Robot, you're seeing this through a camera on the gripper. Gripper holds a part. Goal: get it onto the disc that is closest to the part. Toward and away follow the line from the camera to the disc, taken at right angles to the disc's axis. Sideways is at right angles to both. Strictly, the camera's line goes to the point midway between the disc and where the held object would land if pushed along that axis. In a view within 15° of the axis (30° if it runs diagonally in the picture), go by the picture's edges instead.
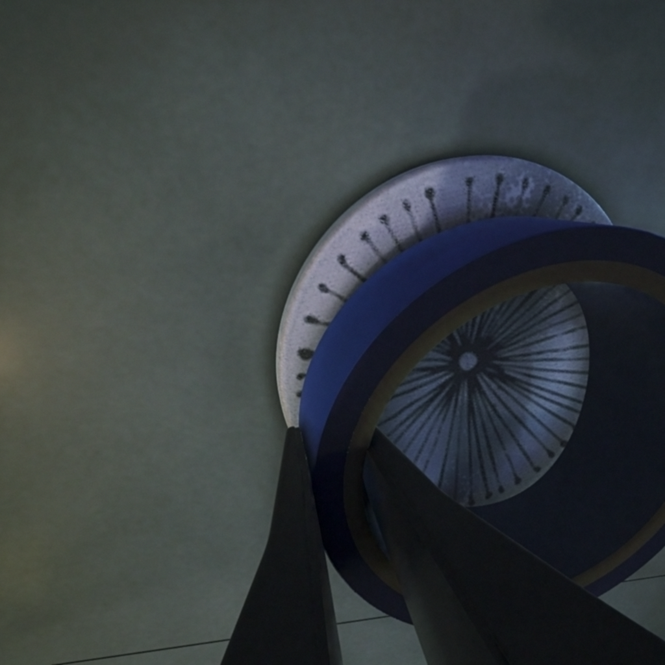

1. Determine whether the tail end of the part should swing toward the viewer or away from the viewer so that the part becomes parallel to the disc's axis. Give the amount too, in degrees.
0.6 deg away
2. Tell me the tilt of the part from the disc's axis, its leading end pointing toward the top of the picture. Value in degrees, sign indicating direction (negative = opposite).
0.6
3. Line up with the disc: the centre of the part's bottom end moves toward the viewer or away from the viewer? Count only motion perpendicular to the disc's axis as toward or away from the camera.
toward
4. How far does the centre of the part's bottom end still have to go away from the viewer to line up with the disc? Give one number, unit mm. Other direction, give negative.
-6.8
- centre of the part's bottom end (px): (486, 405)
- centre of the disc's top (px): (470, 361)
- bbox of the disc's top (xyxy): [277, 154, 636, 521]
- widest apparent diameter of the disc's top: 392 px
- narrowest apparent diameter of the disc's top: 327 px
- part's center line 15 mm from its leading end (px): (519, 435)
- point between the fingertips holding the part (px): (322, 427)
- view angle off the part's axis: 40.6 deg
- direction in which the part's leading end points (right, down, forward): [-0.19, -0.31, 0.93]
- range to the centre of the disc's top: 12.6 cm
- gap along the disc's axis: 8.0 mm
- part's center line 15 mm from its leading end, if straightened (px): (520, 435)
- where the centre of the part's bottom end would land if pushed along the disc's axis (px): (471, 391)
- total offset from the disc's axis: 9.2 mm
